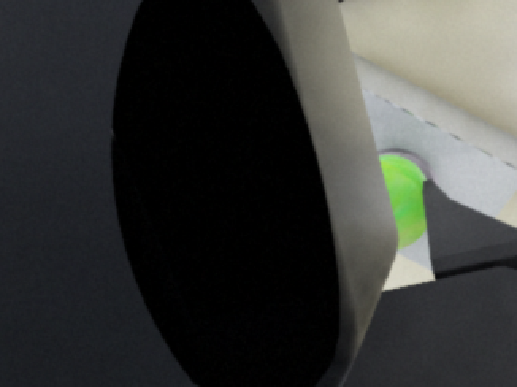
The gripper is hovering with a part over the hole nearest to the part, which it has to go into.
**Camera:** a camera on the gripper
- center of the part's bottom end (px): (389, 190)
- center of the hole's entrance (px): (397, 184)
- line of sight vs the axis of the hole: 33.7°
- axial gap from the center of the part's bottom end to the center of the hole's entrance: 17.0 mm
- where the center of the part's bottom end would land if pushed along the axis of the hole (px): (396, 168)
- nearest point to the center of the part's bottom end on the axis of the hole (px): (390, 207)
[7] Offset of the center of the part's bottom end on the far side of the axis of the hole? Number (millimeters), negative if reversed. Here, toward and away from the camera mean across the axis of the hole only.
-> -7.4
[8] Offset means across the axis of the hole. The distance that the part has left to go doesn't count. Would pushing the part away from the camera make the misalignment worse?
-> No
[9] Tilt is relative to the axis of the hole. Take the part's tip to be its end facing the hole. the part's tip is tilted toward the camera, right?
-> no
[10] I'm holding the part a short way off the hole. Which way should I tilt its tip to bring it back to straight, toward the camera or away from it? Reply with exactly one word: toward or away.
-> toward
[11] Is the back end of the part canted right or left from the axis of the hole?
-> right
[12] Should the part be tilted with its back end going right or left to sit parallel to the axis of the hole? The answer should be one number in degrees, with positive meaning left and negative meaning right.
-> 5.1
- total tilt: 11.2°
